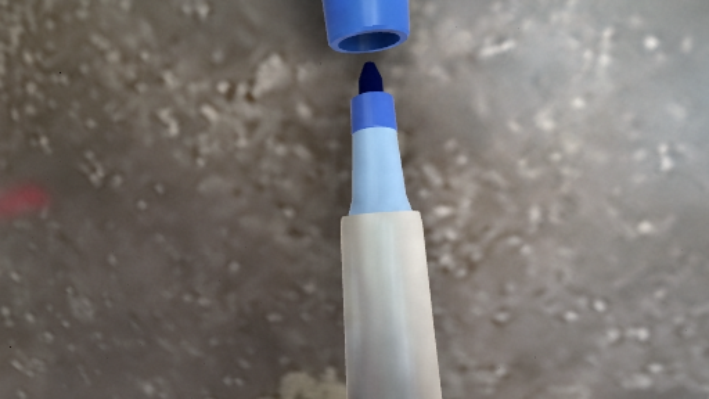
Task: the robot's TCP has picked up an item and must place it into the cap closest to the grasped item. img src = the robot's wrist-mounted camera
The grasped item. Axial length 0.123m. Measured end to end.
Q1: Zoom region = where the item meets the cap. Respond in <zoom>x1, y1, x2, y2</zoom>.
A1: <zoom>250, 0, 510, 260</zoom>
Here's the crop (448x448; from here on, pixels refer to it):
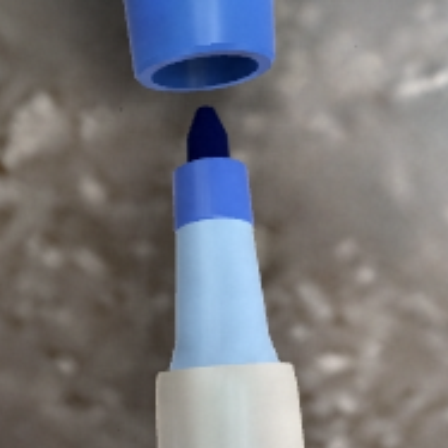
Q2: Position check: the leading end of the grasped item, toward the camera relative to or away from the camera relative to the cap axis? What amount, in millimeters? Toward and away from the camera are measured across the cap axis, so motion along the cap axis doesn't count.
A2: toward, 1.8 mm
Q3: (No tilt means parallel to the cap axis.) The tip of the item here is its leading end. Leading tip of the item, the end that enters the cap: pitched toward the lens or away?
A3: Away
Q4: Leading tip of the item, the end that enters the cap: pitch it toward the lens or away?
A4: Toward the lens
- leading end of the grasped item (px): (204, 108)
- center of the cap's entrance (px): (204, 73)
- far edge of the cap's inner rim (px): (205, 87)
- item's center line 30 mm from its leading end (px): (226, 396)
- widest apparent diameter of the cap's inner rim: 108 px
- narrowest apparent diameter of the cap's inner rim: 30 px
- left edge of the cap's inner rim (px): (150, 79)
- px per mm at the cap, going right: 9.5
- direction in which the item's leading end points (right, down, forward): [-0.07, -0.99, 0.11]
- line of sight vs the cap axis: 75°
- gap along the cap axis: 3.9 mm
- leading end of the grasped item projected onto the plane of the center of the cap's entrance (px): (201, 68)
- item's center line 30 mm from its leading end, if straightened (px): (229, 386)
